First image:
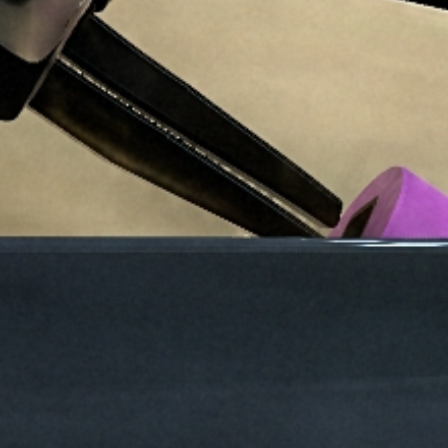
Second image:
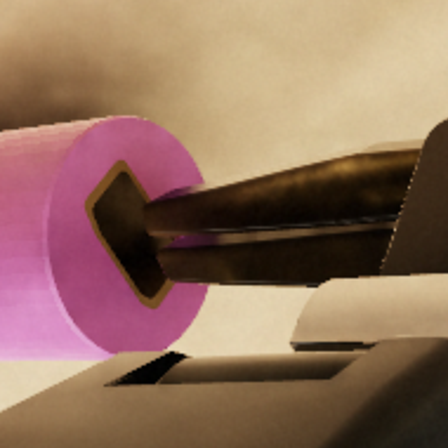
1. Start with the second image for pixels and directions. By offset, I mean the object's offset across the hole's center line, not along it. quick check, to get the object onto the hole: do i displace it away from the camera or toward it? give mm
toward the camera, 2 mm
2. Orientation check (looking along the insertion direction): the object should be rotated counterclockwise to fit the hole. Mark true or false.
True
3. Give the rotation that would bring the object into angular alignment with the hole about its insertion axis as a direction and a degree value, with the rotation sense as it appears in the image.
anticlockwise 22 deg
